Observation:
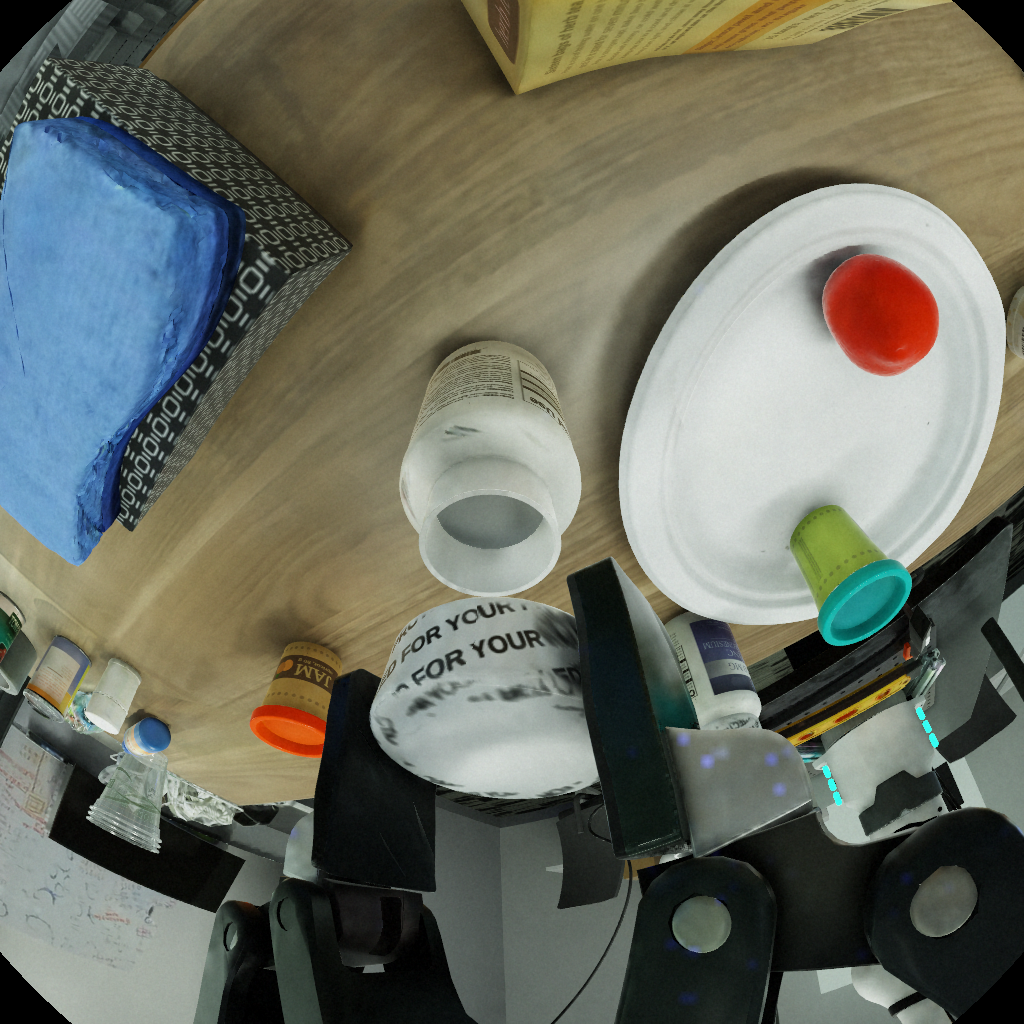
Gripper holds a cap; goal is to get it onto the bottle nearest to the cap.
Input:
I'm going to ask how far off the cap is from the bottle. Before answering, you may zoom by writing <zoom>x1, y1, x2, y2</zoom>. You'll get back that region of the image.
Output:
<zoom>300, 440, 710, 850</zoom>
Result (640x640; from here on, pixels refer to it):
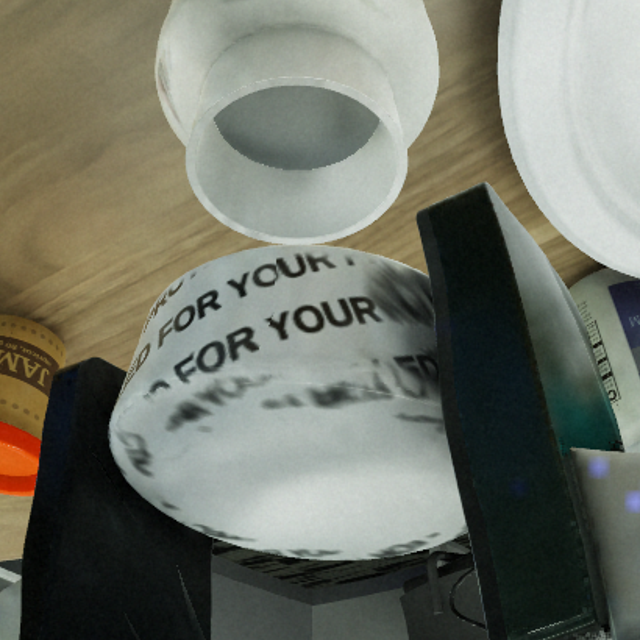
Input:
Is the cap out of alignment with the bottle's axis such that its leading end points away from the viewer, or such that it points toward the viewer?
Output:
Away
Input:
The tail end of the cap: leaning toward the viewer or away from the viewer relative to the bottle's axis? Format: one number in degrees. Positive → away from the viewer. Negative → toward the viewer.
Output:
-5
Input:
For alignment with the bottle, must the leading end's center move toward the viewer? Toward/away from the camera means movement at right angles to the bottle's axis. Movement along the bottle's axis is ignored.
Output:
Yes
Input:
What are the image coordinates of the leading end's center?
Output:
(320, 360)
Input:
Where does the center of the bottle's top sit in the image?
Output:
(296, 169)
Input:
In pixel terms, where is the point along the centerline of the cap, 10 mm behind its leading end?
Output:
(314, 435)
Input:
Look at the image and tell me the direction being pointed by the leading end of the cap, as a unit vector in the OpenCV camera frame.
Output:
[0.06, -0.52, 0.85]
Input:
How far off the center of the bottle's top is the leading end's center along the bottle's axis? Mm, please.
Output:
30 mm
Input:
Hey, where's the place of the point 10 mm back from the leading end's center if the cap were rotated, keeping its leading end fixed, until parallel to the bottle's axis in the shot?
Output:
(323, 439)
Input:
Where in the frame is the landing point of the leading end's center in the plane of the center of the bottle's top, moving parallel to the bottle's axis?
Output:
(315, 179)
